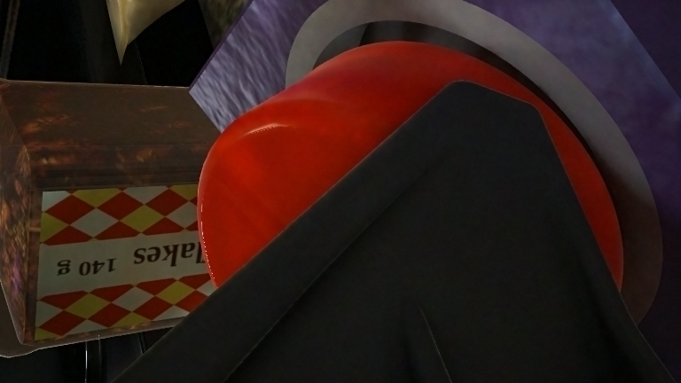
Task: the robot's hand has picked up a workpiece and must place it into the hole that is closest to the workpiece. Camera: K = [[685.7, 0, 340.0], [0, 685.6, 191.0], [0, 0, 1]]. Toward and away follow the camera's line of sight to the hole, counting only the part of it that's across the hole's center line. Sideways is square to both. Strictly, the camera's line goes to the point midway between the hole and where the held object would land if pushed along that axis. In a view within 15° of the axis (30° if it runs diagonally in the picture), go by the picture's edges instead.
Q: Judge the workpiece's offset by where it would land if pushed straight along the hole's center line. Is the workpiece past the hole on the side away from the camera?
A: No

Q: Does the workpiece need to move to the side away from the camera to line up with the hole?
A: Yes

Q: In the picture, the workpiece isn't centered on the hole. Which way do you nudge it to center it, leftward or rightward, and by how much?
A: Leftward, 2.1 mm

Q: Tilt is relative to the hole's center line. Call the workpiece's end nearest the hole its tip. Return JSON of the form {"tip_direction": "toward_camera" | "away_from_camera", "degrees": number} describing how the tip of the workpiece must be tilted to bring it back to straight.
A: {"tip_direction": "toward_camera", "degrees": 12.8}

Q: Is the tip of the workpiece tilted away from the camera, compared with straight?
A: Yes

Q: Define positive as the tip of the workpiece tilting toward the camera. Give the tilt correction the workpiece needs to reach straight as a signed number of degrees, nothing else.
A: 12.8
